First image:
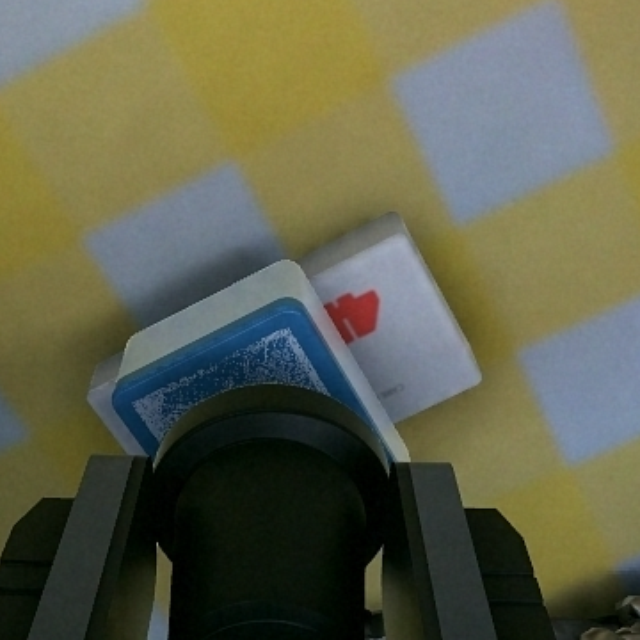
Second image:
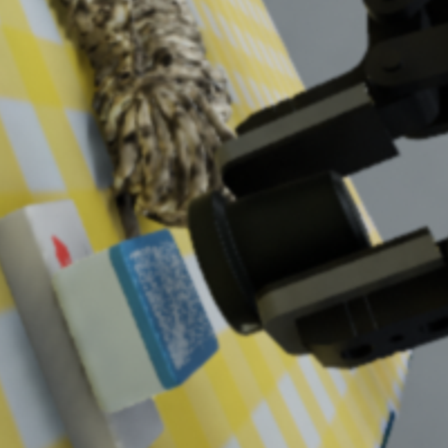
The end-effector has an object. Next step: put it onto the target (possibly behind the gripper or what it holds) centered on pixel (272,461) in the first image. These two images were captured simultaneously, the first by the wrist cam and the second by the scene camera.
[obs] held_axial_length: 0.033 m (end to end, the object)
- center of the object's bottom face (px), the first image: (271, 479)
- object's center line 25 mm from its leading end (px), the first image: (266, 623)
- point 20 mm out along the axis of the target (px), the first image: (272, 552)
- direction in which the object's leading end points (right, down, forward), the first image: [-0.01, -0.45, 0.89]
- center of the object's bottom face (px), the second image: (215, 266)
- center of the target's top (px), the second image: (174, 298)
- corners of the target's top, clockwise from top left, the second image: (119, 241), (169, 225), (222, 348), (179, 389)
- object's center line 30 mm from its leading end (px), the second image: (342, 218)
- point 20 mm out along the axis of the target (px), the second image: (252, 265)
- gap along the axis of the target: 13.3 mm
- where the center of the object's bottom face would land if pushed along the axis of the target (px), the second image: (162, 289)
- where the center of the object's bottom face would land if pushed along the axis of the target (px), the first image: (270, 424)
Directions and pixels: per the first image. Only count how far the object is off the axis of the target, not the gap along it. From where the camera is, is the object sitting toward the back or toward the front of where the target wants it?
front
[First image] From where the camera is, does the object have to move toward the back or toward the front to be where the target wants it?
back
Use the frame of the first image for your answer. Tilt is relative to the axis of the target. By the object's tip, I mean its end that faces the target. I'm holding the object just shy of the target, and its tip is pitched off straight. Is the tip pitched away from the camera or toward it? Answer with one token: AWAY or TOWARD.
TOWARD
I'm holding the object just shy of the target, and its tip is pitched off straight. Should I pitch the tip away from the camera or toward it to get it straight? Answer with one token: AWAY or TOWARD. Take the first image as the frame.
AWAY
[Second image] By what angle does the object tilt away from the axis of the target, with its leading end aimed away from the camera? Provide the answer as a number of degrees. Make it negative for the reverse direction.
-1
